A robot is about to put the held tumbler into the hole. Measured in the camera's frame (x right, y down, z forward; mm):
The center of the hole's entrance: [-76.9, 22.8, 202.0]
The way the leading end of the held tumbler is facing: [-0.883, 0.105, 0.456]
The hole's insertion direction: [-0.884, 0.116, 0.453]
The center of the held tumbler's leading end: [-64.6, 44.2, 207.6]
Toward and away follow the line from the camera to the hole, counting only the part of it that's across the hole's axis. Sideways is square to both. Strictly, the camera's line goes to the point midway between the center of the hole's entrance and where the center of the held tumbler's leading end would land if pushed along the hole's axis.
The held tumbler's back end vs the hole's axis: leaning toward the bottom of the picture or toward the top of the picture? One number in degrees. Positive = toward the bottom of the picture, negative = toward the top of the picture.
+1
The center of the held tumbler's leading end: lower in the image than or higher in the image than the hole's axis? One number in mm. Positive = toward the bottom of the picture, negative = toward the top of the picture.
+21.0
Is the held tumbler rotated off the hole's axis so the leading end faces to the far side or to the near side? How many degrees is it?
0°
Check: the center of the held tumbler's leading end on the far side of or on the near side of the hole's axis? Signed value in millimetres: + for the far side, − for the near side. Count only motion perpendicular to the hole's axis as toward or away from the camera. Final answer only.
+12.8
